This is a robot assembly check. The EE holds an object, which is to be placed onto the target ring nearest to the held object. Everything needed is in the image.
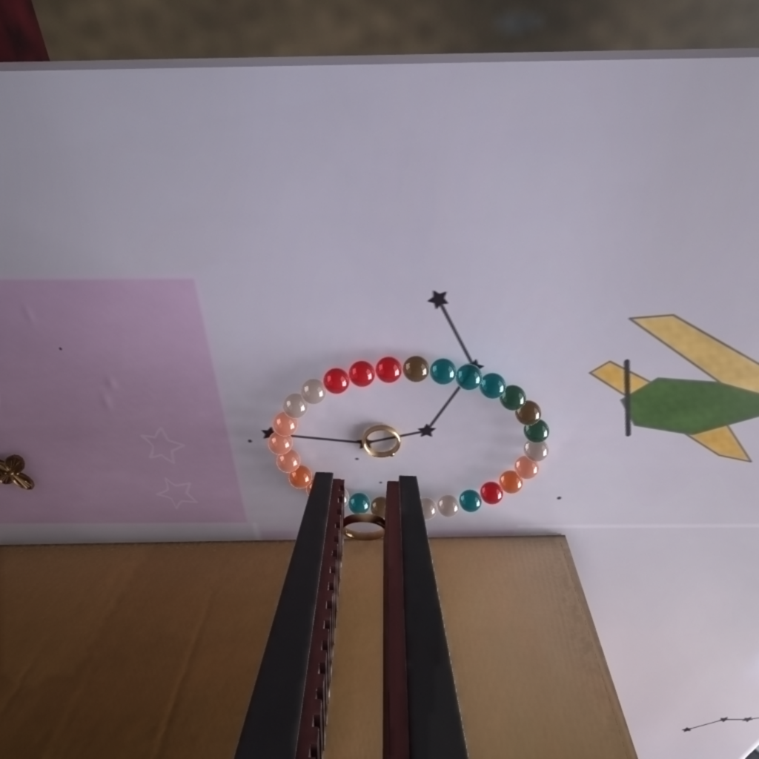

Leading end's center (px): (362, 523)
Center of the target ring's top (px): (382, 444)
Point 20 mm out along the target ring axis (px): (382, 489)
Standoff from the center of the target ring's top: 32.5 mm
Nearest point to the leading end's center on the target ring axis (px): (382, 523)
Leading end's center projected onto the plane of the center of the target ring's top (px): (365, 444)
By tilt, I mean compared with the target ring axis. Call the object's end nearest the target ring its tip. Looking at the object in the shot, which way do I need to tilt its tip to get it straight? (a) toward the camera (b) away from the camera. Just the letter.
b
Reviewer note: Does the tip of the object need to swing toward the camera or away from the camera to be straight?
The tip needs to swing 16° away from the camera.
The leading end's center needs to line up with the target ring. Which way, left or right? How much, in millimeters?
Right, 5.4 mm
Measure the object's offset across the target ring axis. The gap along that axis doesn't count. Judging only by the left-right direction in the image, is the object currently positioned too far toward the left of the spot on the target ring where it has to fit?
Yes
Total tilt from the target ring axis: 16°
